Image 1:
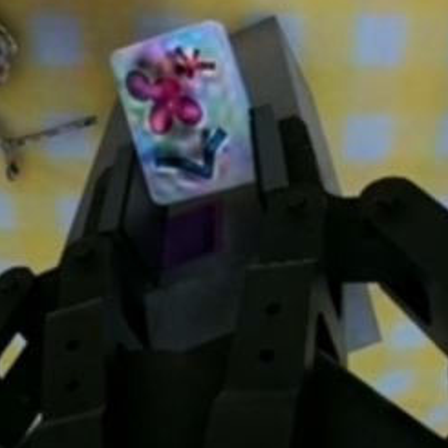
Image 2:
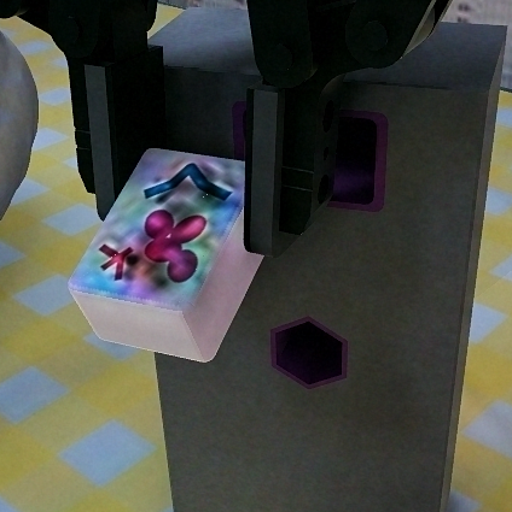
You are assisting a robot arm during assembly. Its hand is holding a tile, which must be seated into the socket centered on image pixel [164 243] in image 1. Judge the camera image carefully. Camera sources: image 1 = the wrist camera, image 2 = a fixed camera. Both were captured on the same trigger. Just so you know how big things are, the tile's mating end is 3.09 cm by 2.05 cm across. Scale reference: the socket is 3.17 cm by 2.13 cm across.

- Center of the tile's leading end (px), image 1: (214, 185)
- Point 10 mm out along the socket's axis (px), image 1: (146, 218)
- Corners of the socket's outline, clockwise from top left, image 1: (121, 236), (215, 202), (214, 250), (110, 284)
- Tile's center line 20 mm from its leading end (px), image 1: (193, 115)
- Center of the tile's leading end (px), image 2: (215, 183)
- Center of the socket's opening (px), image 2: (308, 157)
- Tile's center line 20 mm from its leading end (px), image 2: (179, 247)
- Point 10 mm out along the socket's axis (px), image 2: (297, 175)
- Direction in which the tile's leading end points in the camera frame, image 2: [0.37, -0.80, 0.47]
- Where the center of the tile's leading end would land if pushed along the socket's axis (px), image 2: (228, 167)
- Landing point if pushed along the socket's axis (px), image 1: (228, 210)
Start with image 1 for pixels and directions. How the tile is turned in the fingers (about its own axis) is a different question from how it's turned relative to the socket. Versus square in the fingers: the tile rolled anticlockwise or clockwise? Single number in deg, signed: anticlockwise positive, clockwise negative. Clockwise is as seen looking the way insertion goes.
3
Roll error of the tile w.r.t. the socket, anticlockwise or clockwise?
Anticlockwise
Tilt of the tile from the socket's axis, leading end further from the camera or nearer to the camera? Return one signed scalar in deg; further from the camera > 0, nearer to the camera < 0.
-18
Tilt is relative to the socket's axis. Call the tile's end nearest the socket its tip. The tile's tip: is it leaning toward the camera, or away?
toward
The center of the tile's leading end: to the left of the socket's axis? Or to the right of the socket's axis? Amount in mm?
20 mm right
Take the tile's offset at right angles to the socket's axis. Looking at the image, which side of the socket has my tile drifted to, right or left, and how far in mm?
Right, 20 mm
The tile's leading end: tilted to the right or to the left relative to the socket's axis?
Left
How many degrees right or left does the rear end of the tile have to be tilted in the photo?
15° left.
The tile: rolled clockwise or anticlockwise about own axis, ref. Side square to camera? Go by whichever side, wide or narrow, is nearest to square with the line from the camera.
Clockwise
